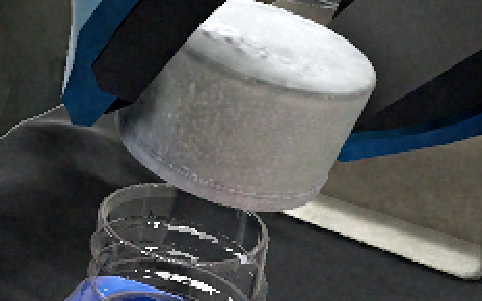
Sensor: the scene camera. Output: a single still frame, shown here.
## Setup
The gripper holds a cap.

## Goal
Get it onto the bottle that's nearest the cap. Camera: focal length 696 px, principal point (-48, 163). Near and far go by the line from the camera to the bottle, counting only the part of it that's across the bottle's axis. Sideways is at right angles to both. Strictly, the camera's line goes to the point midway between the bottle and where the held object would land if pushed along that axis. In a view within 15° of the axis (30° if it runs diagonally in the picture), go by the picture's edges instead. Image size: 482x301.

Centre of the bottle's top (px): (181, 218)
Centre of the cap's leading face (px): (215, 144)
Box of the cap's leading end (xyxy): [114, 91, 321, 212]
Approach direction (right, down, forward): [-0.01, 0.89, 0.46]
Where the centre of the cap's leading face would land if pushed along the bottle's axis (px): (200, 217)
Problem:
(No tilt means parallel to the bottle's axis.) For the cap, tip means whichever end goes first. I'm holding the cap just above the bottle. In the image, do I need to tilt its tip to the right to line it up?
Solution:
Yes
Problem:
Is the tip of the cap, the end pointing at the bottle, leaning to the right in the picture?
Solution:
No
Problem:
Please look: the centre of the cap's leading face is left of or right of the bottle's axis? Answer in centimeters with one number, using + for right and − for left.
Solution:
0.4
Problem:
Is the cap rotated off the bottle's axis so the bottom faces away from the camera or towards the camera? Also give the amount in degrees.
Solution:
5° away
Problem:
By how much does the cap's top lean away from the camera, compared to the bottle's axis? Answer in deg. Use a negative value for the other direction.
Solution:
-5
